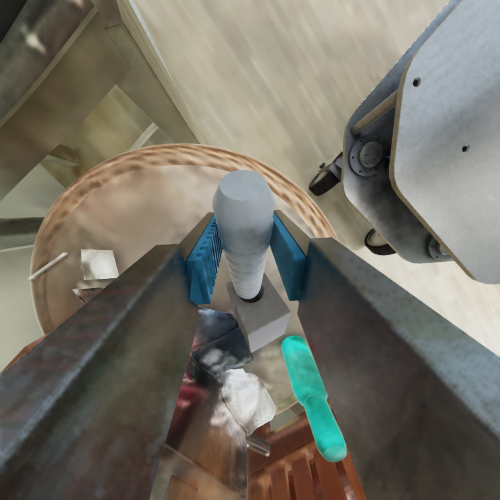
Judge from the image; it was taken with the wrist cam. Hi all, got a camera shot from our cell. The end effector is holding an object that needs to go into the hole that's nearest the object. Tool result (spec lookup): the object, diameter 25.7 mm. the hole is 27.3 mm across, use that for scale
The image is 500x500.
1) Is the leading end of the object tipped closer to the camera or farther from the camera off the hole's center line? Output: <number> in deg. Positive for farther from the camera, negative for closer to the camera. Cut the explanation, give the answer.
16

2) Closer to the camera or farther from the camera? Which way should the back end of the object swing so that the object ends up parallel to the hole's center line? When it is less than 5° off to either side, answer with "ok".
farther

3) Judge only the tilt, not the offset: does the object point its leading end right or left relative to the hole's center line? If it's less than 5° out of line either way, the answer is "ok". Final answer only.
ok

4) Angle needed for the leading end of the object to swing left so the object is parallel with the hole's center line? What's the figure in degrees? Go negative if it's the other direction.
-1

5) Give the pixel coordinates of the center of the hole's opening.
(250, 290)

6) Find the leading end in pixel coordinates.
(247, 286)

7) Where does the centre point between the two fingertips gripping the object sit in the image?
(244, 226)

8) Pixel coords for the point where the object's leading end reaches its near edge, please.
(248, 299)

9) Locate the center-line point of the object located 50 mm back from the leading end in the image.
(246, 266)

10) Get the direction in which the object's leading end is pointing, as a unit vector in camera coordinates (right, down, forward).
[0.00, 0.50, 0.87]

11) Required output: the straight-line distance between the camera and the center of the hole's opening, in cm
16.7 cm

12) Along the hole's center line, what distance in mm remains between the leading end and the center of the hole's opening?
7.7 mm

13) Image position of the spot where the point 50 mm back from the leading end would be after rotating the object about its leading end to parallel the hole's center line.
(243, 251)

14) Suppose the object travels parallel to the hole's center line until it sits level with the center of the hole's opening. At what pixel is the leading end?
(248, 290)
